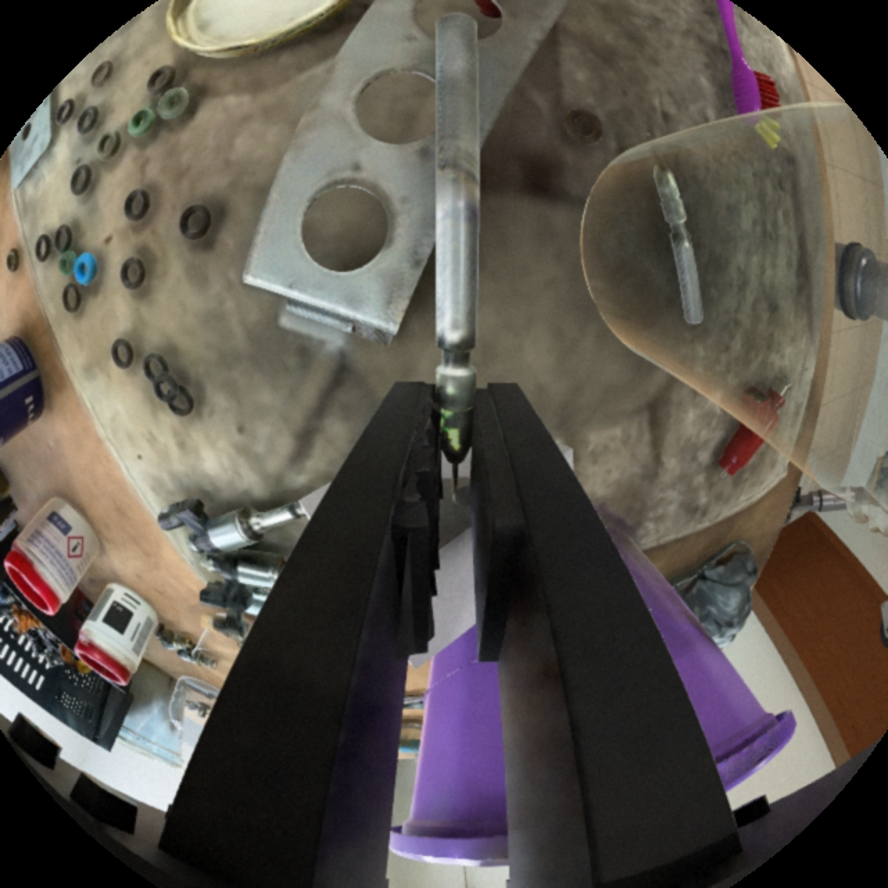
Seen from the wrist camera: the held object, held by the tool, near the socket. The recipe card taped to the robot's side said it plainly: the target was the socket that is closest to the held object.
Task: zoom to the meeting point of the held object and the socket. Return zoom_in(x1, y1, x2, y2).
zoom_in(350, 360, 550, 560)
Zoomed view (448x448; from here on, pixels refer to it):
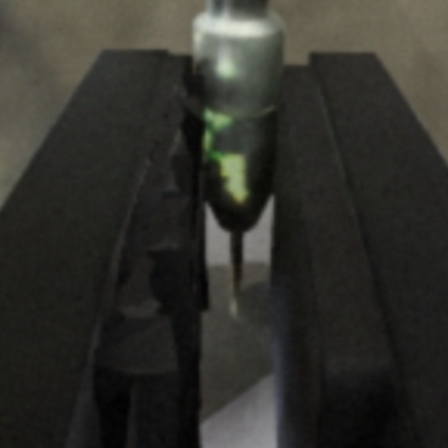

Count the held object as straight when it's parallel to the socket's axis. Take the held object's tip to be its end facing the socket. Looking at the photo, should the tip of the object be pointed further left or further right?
It should be pointed further right.

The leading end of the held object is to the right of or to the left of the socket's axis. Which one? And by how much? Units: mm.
Left, 3.5 mm

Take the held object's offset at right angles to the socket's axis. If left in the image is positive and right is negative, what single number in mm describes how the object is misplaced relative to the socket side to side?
+3.5 mm

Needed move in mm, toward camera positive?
-4.8 mm
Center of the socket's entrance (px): (264, 302)
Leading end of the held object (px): (235, 316)
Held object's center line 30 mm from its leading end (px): (240, 51)
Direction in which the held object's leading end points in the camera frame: [0.00, 0.86, 0.50]
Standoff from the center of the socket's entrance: 3.0 mm
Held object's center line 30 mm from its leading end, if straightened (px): (166, 59)
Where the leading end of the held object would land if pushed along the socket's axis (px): (241, 336)
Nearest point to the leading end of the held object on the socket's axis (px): (260, 282)
